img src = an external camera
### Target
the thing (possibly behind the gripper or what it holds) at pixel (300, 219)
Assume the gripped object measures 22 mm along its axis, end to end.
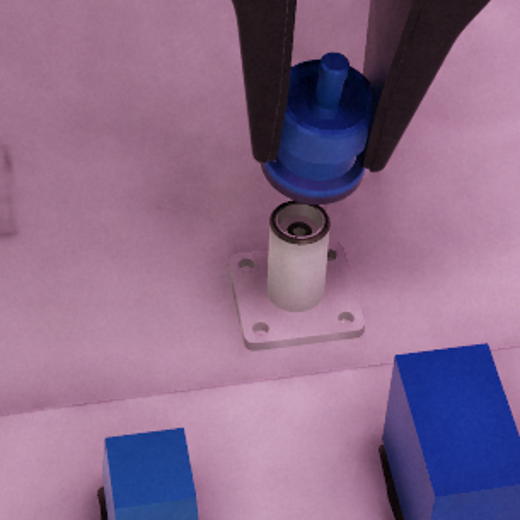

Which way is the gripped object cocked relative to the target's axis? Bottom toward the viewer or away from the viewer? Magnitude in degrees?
away, 8.8 degrees
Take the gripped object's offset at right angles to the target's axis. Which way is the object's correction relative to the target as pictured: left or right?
Left
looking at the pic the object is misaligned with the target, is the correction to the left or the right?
to the left
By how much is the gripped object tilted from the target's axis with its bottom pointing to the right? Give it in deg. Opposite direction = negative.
-5.0
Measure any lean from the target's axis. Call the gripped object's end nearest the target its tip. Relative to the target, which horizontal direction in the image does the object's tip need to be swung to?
Right
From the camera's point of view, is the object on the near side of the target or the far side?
The far side.
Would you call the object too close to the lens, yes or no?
No
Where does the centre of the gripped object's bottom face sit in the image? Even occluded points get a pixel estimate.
[312, 164]
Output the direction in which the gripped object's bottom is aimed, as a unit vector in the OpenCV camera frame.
[-0.21, 0.56, 0.80]
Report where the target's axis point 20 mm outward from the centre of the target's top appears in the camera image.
[307, 113]
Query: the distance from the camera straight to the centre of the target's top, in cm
22.1 cm
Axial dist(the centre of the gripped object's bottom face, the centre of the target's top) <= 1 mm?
no
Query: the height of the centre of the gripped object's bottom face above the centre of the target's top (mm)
6.7 mm
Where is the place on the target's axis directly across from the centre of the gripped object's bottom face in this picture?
[302, 185]
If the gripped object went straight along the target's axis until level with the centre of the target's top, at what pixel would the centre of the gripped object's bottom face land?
[310, 198]
